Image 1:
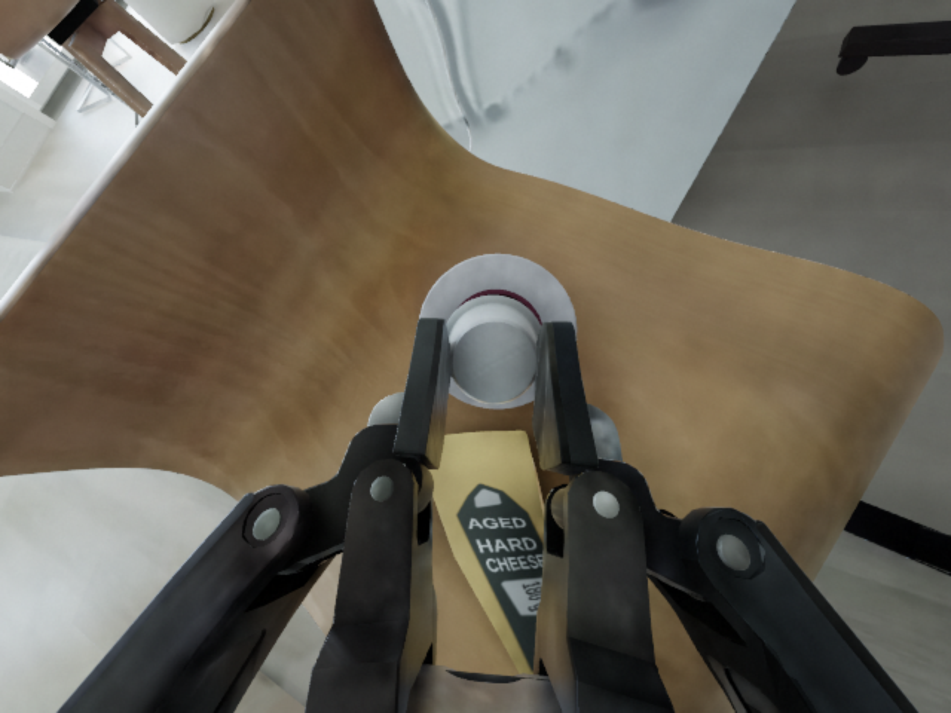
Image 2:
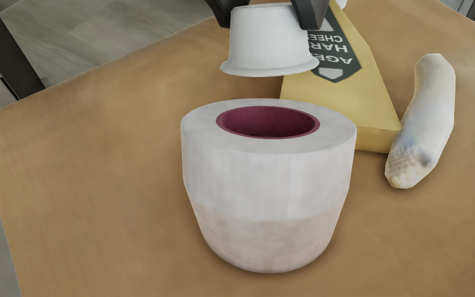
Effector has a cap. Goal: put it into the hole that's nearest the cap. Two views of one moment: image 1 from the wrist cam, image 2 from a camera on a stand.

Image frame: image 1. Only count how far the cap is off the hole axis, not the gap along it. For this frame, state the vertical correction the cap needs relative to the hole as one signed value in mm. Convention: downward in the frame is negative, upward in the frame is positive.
-1.7 mm

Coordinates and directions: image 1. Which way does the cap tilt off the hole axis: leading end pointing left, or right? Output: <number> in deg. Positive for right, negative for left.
-4

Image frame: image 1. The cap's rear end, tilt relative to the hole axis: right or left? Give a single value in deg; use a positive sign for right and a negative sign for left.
4

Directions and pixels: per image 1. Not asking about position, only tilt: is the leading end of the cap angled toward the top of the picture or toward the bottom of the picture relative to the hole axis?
down

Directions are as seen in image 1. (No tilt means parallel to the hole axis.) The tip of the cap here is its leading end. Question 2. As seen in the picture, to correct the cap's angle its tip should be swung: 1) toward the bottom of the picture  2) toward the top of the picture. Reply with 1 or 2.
2
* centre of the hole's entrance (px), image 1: [495, 338]
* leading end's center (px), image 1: [492, 347]
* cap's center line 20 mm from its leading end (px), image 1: [494, 361]
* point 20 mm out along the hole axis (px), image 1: [493, 349]
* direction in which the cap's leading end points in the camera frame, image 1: [0.03, -0.24, 0.97]
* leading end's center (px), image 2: [269, 65]
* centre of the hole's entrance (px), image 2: [267, 120]
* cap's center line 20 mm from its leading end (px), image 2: [267, 11]
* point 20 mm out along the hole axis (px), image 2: [269, 73]
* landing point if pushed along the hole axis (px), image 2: [266, 121]
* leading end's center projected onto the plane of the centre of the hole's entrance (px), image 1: [494, 334]
